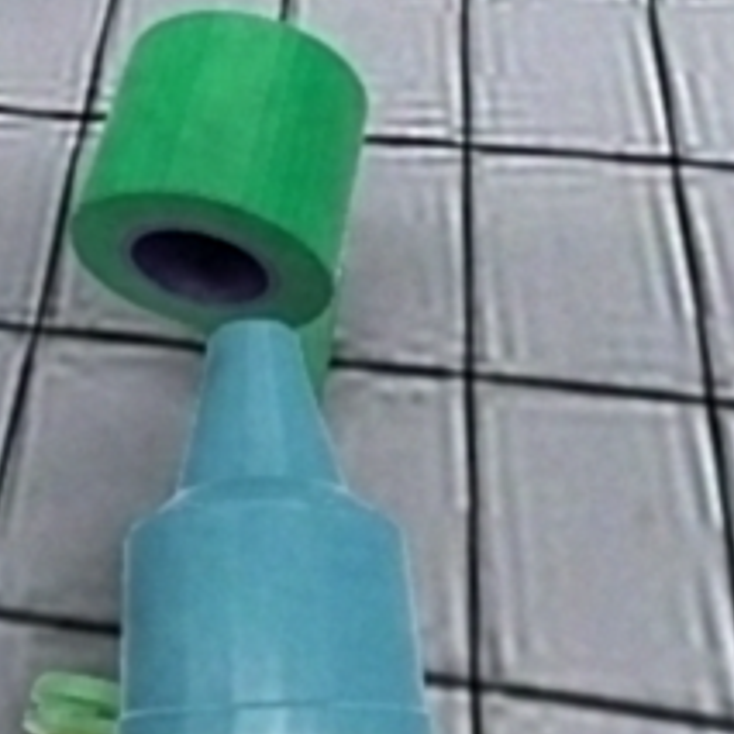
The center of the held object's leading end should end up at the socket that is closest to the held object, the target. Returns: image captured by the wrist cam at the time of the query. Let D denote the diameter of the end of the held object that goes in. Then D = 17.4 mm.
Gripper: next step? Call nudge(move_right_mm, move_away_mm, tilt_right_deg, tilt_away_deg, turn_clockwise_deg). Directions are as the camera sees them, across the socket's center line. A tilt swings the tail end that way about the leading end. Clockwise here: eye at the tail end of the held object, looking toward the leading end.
nudge(-9.1, 5.4, -15, -4, 0)

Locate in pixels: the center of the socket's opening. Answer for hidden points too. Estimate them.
(199, 267)

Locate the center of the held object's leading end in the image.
(252, 332)

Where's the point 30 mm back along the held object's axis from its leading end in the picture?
(265, 579)

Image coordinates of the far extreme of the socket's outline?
(192, 299)

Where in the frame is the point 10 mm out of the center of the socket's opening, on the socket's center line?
(182, 332)

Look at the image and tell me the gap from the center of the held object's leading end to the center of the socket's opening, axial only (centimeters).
1.00 cm

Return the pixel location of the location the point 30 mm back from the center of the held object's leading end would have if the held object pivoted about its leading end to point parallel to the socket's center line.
(200, 566)

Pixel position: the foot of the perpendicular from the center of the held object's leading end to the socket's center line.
(182, 332)

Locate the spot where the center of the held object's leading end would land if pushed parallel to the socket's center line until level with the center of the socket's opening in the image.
(267, 266)
